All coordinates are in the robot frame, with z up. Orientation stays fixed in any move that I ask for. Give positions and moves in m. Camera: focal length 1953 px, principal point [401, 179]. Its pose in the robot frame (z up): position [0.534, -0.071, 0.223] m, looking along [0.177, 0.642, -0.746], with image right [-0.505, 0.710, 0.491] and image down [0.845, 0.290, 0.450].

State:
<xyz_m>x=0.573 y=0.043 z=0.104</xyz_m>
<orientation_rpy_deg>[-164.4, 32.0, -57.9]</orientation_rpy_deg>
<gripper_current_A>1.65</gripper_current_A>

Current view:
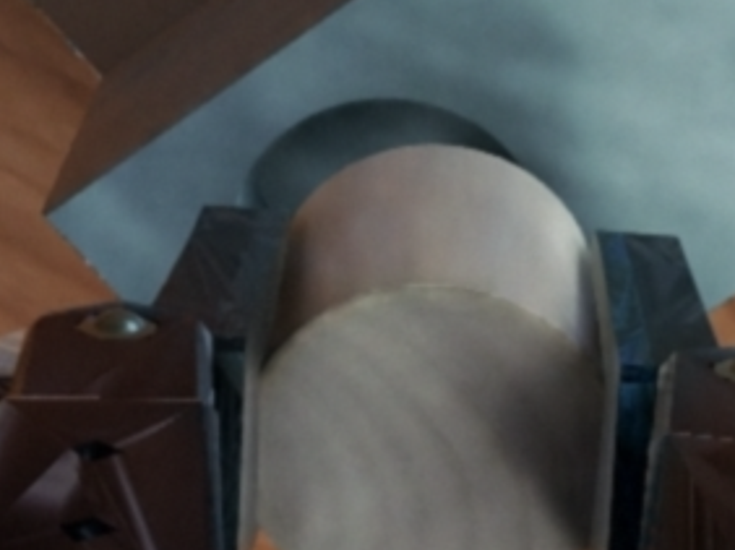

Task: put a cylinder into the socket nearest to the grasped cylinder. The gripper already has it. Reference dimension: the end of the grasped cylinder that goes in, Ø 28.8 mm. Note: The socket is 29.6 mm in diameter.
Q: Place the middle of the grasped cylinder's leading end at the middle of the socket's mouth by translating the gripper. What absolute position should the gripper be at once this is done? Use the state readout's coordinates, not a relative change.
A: x=0.574 y=0.047 z=0.090
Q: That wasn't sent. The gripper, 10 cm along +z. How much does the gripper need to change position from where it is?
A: x=0.000 y=0.000 z=0.100
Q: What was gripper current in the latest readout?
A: 1.65 A
